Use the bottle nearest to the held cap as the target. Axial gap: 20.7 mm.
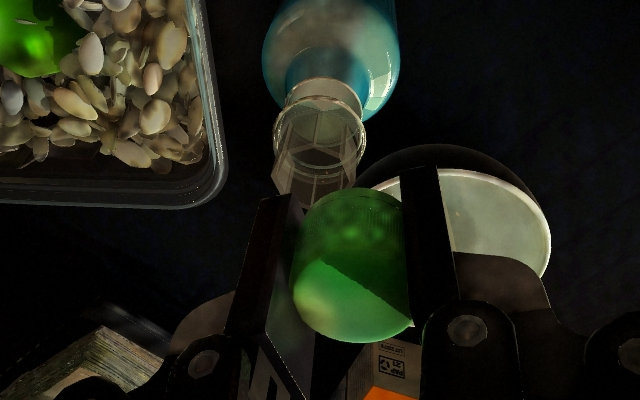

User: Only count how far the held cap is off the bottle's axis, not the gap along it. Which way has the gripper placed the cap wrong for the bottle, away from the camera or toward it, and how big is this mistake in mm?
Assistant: Toward the camera, 1.0 mm.

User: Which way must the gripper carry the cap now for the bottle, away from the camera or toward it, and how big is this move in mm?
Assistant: Away from the camera, 1.0 mm.

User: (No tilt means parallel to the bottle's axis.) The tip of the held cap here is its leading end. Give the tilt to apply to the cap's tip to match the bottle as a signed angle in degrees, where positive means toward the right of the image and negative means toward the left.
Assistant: -2°

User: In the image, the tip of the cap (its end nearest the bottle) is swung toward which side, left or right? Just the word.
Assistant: right

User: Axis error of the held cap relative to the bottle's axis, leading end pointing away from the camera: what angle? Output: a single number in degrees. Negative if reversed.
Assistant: +5

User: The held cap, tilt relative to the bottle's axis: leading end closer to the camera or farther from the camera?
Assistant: farther

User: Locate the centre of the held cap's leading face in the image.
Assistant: (359,236)

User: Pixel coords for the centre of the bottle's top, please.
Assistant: (312,178)

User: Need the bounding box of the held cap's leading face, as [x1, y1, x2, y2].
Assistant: [301, 187, 419, 281]

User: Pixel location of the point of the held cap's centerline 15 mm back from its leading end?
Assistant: (356,285)

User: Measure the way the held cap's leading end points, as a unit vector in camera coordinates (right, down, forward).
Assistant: [0.10, -0.55, 0.83]

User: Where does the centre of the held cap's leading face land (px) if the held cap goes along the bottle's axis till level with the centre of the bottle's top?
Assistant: (361,179)

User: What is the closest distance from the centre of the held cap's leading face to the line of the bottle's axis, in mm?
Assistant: 11.8 mm
